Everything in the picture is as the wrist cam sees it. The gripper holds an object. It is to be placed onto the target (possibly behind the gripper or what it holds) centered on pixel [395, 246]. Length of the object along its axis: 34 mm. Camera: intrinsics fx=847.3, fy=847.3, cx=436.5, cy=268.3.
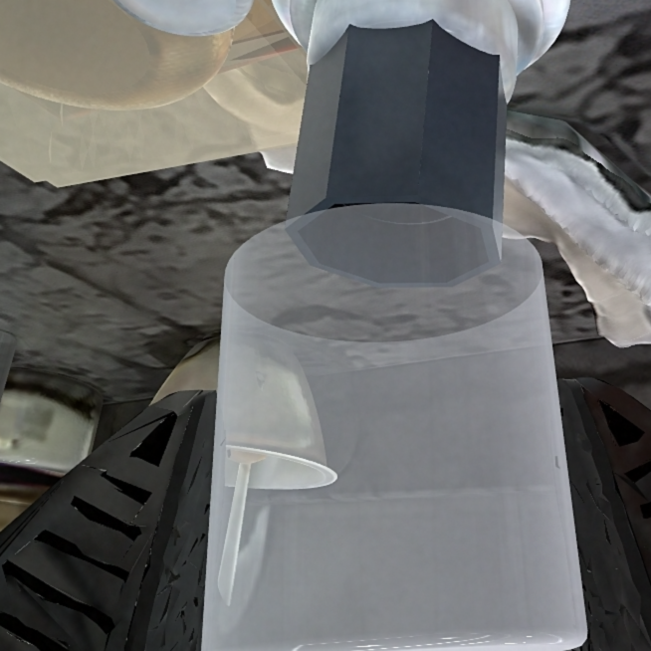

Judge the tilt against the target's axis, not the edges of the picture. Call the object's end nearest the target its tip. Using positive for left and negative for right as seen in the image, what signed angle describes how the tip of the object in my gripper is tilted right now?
6.7°
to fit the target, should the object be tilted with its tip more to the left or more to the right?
right
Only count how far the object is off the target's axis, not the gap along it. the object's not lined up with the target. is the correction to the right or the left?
to the right
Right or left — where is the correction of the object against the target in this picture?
Right
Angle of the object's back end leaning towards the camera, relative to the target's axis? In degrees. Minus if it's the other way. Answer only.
+2.7
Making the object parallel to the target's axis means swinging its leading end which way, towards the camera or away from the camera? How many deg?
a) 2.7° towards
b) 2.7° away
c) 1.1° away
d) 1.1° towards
a
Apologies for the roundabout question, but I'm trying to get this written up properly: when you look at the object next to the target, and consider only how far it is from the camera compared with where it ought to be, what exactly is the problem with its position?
It's too close to the camera
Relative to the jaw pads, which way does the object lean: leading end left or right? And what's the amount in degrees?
Left, 0.2°
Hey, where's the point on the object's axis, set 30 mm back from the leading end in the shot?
[396, 605]
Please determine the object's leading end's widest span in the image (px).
317 px
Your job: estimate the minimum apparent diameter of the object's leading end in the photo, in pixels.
138 px
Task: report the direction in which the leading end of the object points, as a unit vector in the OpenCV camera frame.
[-0.06, -0.89, 0.44]
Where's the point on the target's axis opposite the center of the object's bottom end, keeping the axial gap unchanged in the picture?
[387, 327]
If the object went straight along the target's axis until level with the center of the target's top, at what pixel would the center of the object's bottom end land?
[394, 194]
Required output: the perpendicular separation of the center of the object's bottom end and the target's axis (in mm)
12.7 mm
